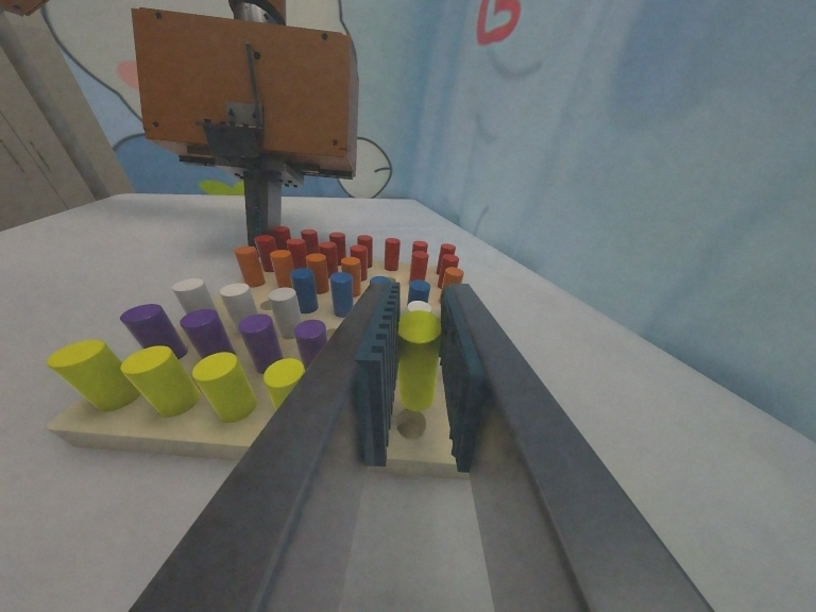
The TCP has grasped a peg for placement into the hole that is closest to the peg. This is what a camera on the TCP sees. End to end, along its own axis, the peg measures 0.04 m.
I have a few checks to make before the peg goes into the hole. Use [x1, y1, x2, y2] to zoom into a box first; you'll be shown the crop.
[330, 240, 540, 450]
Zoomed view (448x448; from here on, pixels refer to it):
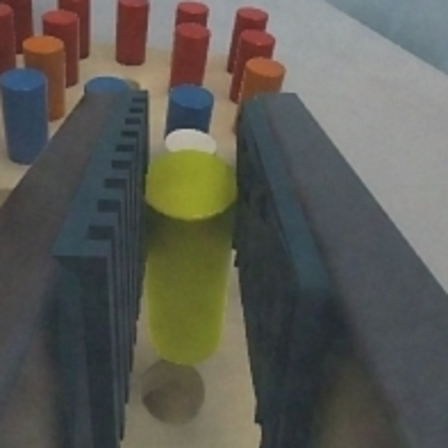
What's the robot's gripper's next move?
Swing the peg's rear end 5° to the right and 6° further from the camera, pivoting on its leading end. Then push it straight in.
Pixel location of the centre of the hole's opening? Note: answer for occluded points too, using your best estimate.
(172, 388)
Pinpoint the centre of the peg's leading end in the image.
(185, 329)
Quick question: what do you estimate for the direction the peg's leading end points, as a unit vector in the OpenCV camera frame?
[0.01, 0.77, 0.64]
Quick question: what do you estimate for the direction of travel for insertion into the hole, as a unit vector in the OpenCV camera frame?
[-0.09, 0.81, 0.57]
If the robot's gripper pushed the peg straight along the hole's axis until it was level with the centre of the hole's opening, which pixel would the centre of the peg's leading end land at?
(173, 388)
